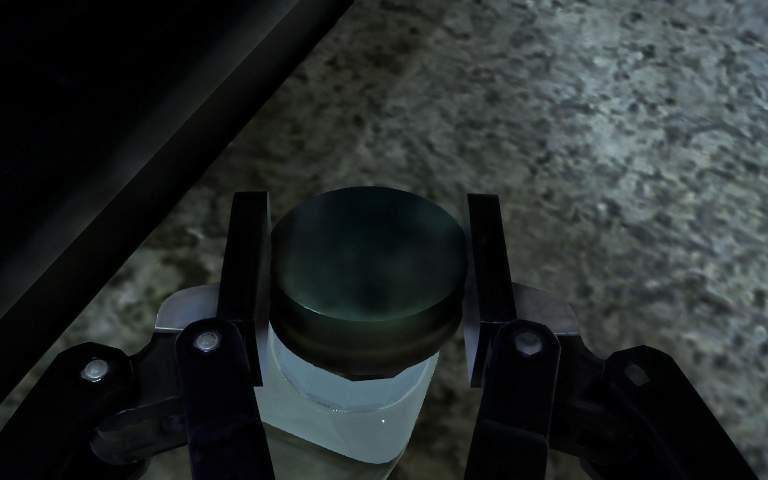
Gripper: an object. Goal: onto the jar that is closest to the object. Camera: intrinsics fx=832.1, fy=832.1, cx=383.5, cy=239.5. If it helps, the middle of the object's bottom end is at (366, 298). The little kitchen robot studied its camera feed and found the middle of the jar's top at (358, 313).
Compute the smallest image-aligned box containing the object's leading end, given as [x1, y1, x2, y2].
[267, 235, 463, 375]

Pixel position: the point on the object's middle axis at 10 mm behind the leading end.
(366, 265)

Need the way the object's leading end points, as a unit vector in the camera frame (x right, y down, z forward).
[-0.02, 0.76, 0.64]

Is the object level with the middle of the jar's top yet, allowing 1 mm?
No

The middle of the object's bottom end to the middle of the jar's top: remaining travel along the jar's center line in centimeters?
1.08 cm

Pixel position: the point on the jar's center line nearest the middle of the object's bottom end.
(367, 288)

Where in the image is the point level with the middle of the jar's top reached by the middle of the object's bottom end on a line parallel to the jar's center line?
(357, 324)

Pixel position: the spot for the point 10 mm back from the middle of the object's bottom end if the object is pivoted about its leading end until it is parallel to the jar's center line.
(374, 273)

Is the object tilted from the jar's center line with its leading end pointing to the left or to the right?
Right

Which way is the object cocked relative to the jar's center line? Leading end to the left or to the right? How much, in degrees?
12.2° right

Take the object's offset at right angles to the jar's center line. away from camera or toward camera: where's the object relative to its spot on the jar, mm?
toward camera, 3.0 mm

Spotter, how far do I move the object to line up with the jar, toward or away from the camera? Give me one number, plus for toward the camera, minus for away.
-3.0 mm

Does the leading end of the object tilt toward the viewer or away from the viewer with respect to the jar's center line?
Toward

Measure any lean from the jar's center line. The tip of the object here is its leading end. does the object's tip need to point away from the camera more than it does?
yes

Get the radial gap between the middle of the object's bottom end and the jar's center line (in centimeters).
0.30
